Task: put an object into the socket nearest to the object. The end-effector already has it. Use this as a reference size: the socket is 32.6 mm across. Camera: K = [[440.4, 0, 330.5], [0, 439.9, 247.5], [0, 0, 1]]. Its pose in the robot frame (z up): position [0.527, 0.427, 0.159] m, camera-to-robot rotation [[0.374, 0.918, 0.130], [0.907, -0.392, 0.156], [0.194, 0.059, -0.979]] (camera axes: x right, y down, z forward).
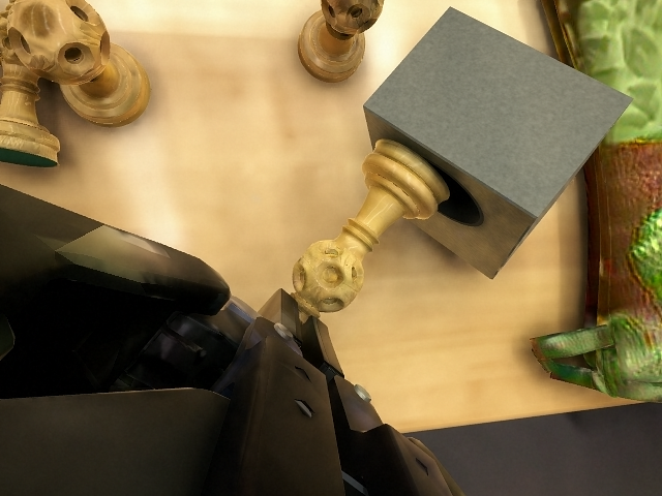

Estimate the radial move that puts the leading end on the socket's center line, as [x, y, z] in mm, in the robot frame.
[9.1, 4.5, 0.7]

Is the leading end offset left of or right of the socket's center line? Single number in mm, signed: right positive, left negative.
-10.0

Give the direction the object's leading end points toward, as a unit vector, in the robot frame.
[-0.46, 0.89, -0.02]

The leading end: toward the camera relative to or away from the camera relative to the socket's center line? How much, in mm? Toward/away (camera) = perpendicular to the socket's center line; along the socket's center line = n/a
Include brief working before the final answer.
Leading end at (411, 171), socket at (436, 190)
Gap along the axis ≈ 0.9 mm
Pushed straight in, it lands at (413, 168)
Its miss has a component of 2.0 px toward the camera
Scale that way ≈ 1.06 px/mm
Offset = 2.0 / 1.06 = 1.9 mm
Answer: 1.9 mm toward

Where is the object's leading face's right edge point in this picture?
(447, 199)

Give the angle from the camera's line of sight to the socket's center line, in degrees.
71

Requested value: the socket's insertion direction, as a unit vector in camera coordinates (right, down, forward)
[0.65, -0.76, 0.08]

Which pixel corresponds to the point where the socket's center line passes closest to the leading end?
(434, 192)

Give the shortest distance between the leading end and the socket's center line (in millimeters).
10.2
